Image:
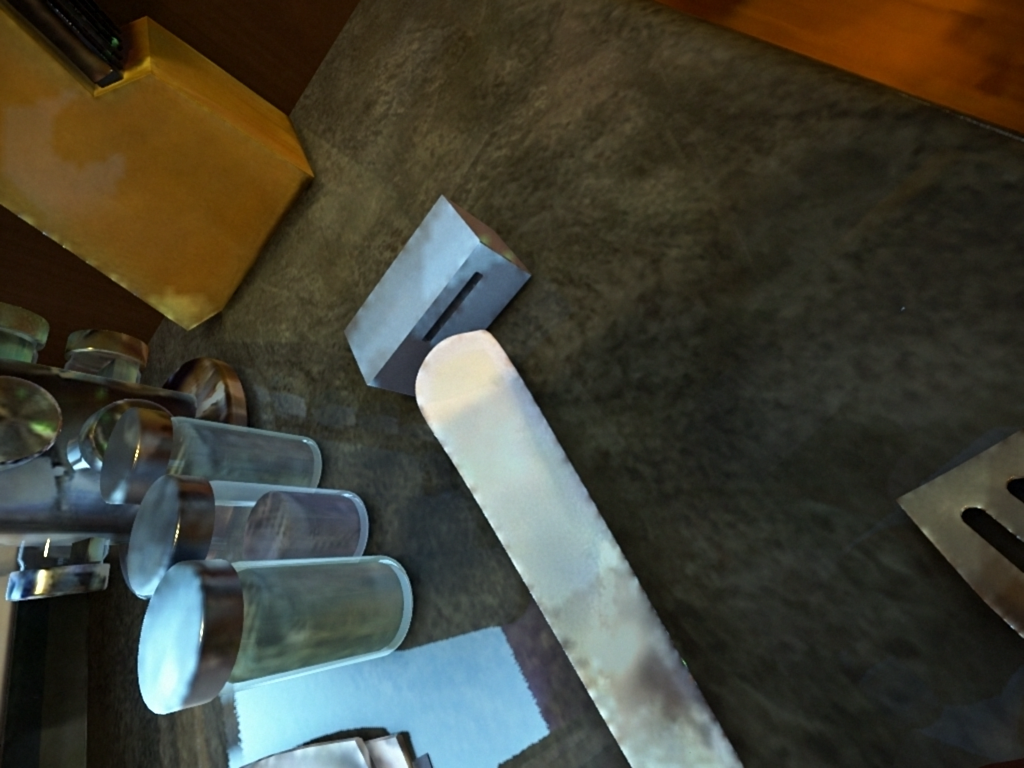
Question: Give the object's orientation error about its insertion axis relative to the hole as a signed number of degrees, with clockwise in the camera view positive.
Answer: 21°
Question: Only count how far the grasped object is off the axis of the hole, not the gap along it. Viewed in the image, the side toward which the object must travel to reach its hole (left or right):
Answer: Right
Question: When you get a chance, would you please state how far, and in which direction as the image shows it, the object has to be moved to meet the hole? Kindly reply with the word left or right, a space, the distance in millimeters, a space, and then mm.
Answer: right 11.2 mm
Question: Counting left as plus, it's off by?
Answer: 11.2 mm
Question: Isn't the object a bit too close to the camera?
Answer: Yes
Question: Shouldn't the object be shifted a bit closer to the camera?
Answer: No
